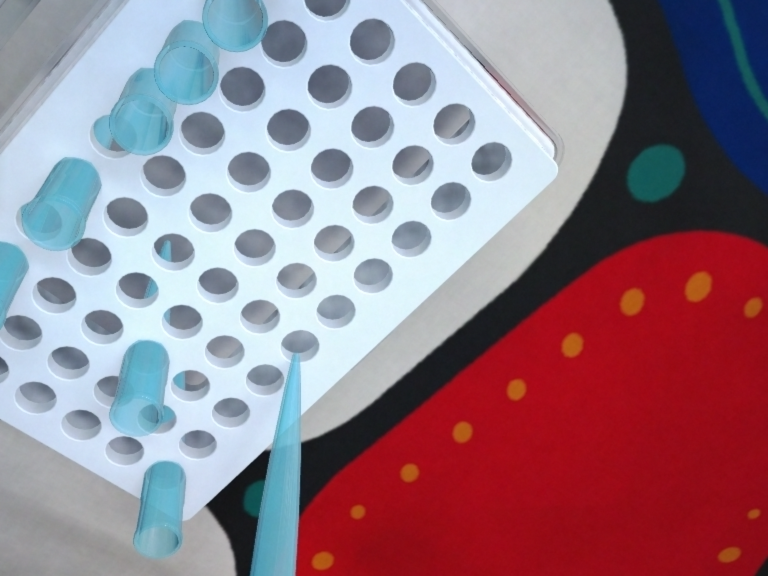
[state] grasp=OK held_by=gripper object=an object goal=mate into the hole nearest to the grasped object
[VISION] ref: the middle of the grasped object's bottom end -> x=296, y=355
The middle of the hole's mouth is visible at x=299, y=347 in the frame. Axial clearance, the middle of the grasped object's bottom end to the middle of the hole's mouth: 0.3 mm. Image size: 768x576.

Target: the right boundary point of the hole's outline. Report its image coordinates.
x=318, y=344
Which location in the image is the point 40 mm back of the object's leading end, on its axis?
x=277, y=527
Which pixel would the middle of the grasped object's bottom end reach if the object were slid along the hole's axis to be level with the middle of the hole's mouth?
x=296, y=354
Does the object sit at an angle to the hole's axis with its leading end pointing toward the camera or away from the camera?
Toward
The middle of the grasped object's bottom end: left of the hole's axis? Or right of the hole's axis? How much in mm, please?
Left, 0.9 mm
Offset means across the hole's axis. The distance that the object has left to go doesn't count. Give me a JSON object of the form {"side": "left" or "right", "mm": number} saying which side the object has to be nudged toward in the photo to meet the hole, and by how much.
{"side": "right", "mm": 0.9}
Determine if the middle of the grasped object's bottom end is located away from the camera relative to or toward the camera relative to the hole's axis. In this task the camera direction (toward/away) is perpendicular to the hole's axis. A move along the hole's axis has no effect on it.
Away
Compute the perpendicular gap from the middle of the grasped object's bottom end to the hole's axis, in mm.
1.8 mm
